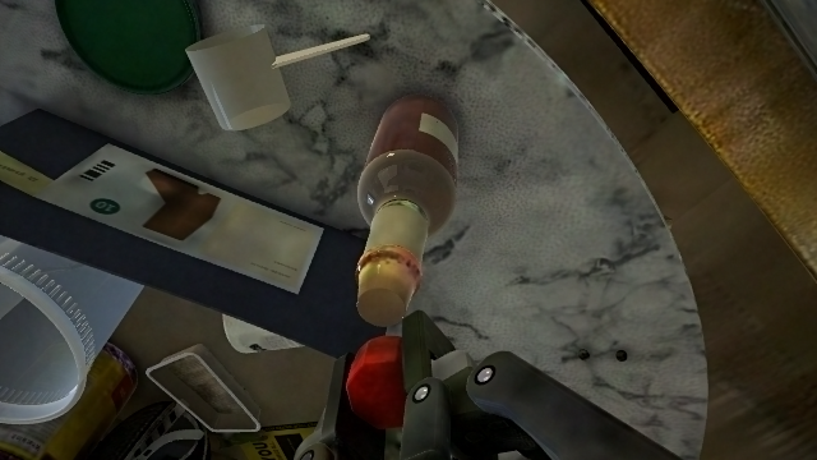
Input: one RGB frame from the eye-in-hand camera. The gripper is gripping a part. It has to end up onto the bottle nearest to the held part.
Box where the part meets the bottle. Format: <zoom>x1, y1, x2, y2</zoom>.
<zoom>290, 240, 470, 420</zoom>
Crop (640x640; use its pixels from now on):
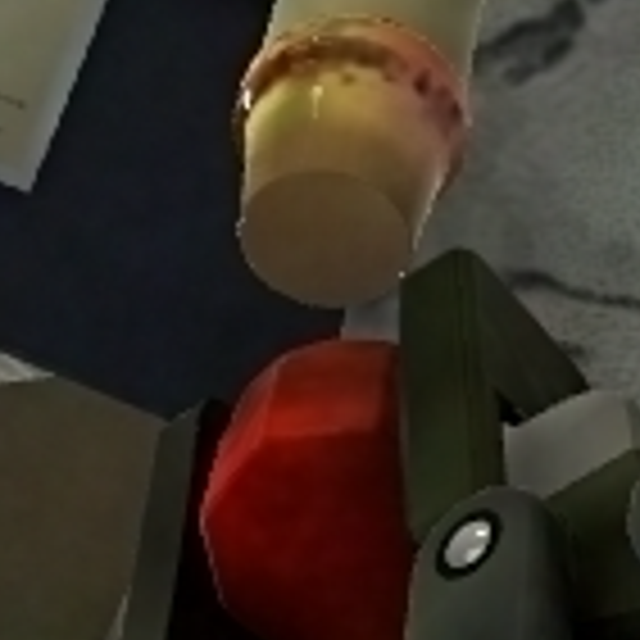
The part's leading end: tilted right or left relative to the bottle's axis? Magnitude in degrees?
0°
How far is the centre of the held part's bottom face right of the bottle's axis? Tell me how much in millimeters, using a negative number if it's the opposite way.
7.3
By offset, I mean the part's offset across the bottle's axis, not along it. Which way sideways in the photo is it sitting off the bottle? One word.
right
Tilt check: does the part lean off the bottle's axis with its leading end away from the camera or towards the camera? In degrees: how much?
12° away
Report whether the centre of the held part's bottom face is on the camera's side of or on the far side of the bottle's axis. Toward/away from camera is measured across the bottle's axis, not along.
far side
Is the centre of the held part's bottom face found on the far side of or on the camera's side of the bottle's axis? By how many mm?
1.5 mm to the far side
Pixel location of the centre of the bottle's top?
(325, 240)
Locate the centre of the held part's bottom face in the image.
(360, 456)
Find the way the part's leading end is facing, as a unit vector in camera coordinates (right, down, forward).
[0.06, -0.33, 0.94]
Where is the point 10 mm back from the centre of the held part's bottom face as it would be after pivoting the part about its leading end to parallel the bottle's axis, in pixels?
(345, 540)
